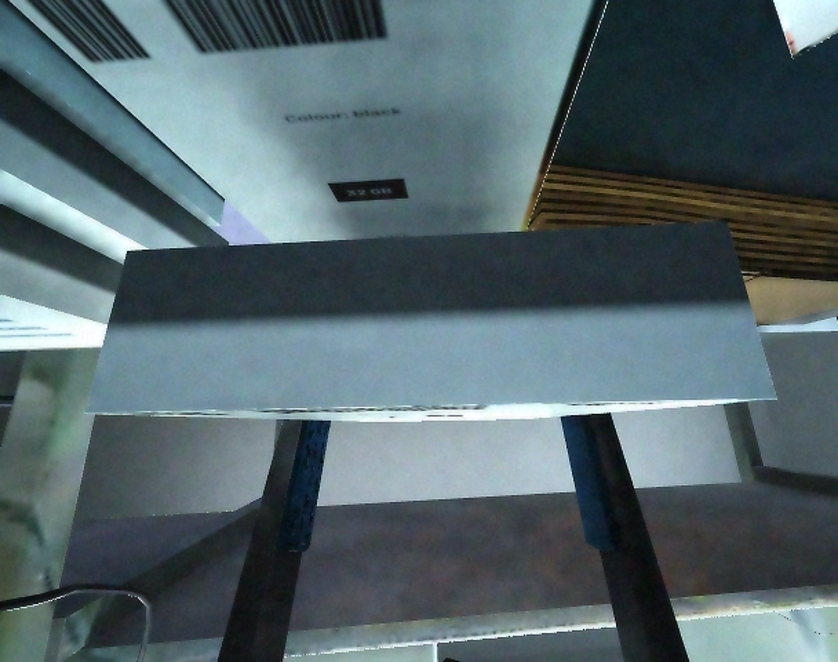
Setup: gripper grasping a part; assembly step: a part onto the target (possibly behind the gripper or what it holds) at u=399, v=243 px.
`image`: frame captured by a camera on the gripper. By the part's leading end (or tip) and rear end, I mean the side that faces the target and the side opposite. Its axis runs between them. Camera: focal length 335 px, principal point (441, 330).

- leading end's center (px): (442, 349)
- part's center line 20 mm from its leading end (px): (443, 405)
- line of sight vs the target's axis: 61°
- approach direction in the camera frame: [-0.04, -0.97, 0.25]
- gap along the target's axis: 36 mm
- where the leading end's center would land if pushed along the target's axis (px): (439, 258)
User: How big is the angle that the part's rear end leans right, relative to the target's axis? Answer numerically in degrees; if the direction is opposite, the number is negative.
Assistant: -1
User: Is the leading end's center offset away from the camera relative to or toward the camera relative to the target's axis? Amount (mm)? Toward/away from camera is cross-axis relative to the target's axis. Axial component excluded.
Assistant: away, 12 mm
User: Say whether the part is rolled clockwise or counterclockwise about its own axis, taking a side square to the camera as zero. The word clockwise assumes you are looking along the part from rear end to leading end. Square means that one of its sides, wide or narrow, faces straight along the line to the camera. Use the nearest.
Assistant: counterclockwise
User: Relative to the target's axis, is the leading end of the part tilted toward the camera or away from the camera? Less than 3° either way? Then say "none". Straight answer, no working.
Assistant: none
